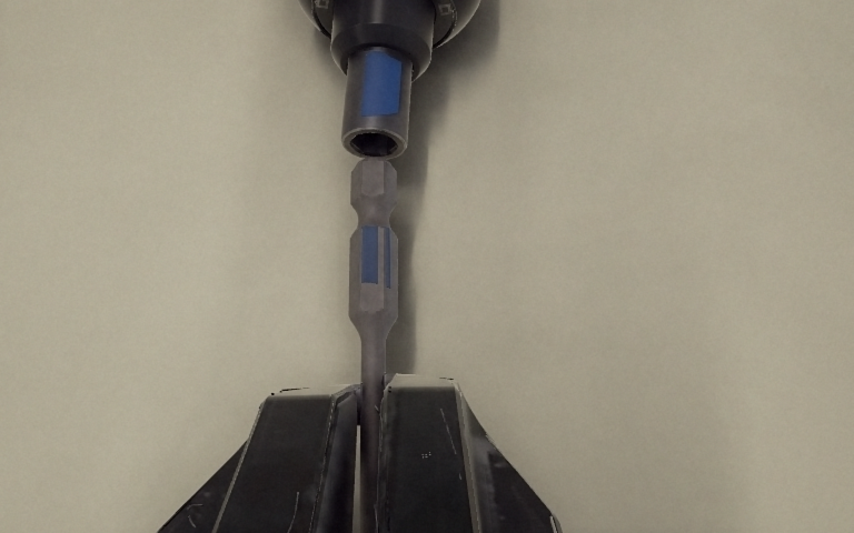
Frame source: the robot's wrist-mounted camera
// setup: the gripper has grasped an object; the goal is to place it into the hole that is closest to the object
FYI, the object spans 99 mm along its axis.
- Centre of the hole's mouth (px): [374, 145]
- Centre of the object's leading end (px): [373, 166]
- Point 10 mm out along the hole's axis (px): [369, 203]
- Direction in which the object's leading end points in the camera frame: [-0.03, -0.91, 0.42]
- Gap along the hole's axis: 2.7 mm
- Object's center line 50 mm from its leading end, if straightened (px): [348, 497]
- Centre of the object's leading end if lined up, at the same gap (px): [372, 160]
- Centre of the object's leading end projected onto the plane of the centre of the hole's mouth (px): [375, 150]
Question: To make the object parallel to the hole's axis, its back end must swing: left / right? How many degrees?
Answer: Left, 4°
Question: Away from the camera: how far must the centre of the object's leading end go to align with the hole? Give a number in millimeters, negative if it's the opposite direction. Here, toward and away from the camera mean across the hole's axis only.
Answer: -1.8
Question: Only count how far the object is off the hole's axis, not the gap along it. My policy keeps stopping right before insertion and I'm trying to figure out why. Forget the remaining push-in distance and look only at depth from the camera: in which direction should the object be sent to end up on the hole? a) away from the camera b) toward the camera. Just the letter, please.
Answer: b
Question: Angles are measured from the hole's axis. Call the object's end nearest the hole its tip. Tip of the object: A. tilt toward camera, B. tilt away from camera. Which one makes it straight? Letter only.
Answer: A
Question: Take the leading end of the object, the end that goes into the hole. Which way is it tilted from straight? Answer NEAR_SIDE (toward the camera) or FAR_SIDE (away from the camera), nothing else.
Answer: FAR_SIDE
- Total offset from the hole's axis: 1.8 mm
